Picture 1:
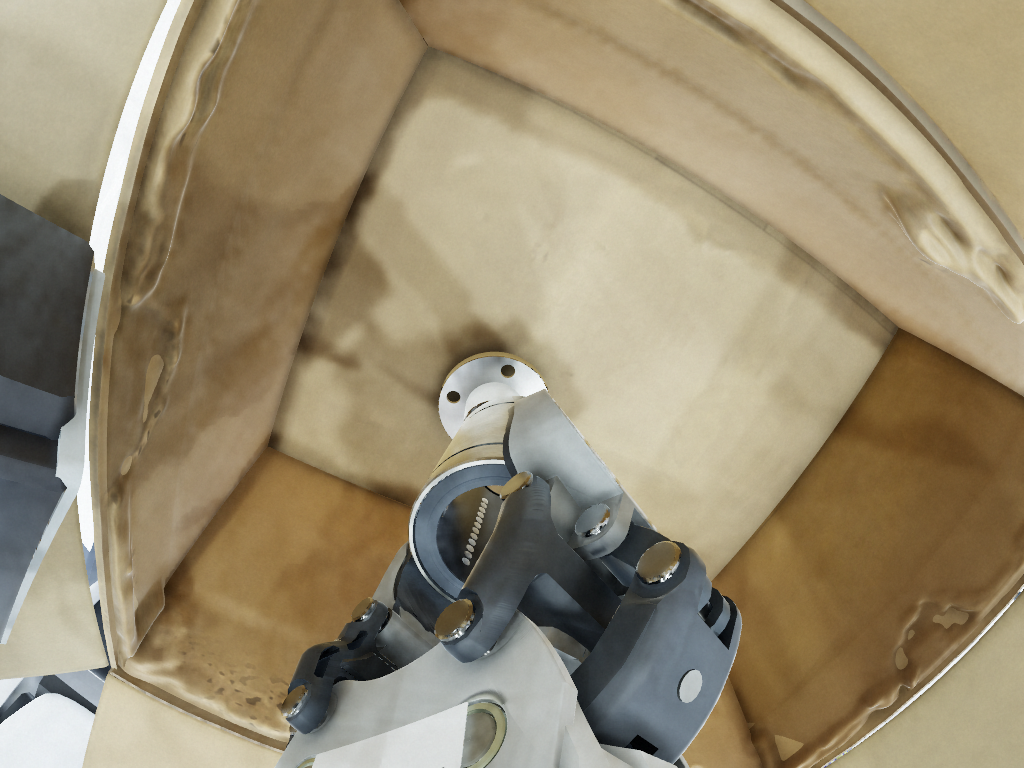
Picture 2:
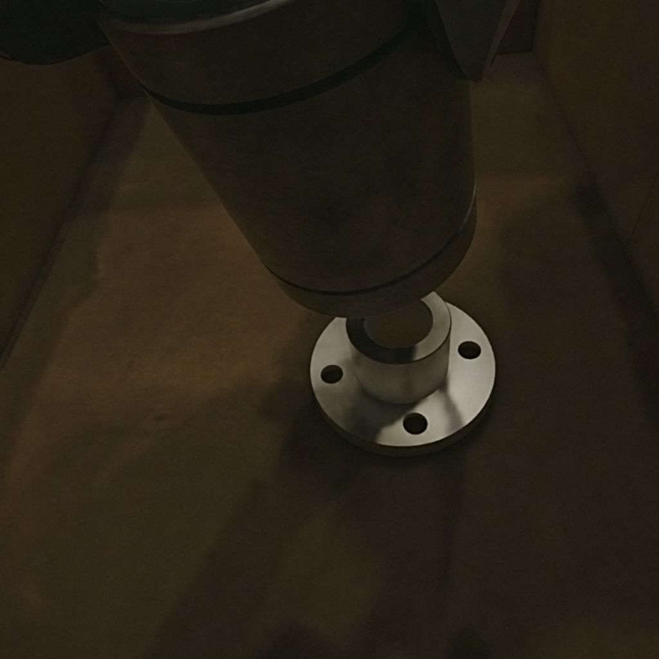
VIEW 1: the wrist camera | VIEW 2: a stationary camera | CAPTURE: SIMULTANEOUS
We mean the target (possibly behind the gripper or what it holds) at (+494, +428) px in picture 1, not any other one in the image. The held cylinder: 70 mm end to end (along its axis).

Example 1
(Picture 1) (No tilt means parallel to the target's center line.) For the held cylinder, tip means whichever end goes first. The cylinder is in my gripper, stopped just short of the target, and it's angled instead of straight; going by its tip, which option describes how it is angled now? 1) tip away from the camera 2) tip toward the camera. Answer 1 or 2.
1
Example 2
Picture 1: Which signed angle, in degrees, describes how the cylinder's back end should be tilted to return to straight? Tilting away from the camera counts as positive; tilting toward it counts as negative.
+12°
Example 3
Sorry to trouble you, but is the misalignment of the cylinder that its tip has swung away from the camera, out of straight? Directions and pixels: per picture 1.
Yes
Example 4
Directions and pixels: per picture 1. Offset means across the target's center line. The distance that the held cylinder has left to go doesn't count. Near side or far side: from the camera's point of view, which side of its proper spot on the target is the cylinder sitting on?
Near side
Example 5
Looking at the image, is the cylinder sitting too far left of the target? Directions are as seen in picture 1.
No
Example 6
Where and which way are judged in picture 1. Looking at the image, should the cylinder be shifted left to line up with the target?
Yes
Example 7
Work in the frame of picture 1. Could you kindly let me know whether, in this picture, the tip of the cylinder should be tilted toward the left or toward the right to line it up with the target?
The tip should be tilted toward the left.
